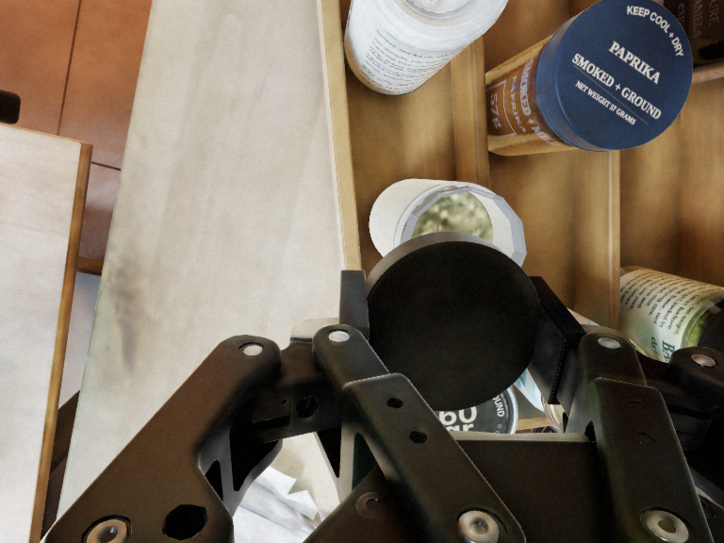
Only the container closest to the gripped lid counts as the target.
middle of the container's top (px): [465, 250]
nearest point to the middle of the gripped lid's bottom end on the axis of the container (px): [497, 266]
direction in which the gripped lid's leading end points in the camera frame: [-0.05, -0.29, 0.96]
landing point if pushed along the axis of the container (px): [420, 290]
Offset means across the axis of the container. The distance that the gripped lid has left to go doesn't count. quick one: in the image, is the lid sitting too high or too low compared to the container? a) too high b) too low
b
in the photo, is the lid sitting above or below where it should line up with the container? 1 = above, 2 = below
2
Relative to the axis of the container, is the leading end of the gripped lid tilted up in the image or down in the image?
up
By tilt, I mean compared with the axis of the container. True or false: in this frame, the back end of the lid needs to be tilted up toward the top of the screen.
True
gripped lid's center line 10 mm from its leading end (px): [449, 328]
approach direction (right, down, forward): [-0.09, -0.18, 0.98]
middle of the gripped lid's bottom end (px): [442, 314]
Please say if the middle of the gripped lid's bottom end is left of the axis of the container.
yes
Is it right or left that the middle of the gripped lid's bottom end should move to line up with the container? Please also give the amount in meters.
right, 0.016 m
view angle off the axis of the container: 18°
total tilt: 7°
